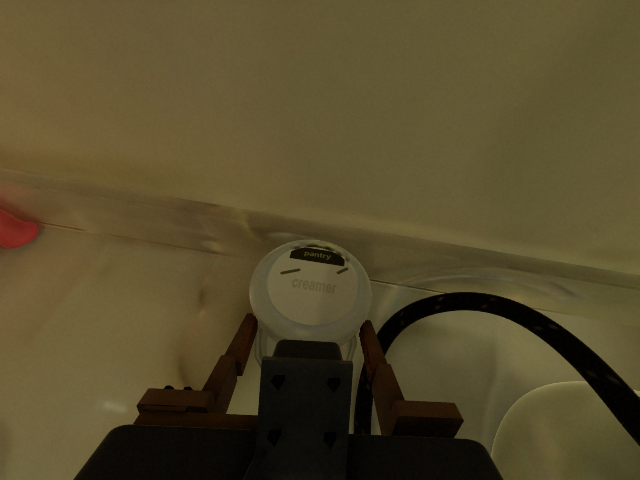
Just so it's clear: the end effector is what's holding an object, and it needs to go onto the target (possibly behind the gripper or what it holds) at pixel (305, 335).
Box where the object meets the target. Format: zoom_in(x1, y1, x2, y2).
zoom_in(140, 180, 410, 450)
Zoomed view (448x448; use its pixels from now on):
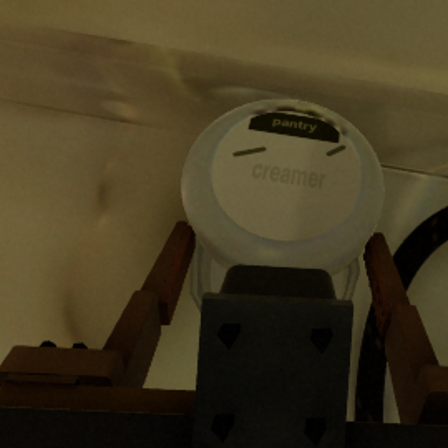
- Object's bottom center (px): (284, 187)
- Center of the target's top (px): (274, 257)
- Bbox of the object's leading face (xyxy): [187, 116, 378, 288]
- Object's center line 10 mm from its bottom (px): (285, 176)
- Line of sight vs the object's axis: 28.9°
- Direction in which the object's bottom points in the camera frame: [-0.07, 0.67, 0.74]
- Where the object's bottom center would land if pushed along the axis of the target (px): (283, 199)
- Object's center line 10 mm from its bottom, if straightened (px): (285, 180)
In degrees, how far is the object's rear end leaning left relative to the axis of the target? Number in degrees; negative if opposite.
-0.6
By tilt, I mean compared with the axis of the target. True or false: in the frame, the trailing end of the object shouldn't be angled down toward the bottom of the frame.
False
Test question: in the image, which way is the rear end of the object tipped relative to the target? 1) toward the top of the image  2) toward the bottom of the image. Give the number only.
1
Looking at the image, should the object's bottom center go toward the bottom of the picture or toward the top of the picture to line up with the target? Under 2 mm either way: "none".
Down
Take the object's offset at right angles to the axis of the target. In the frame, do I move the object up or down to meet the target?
down
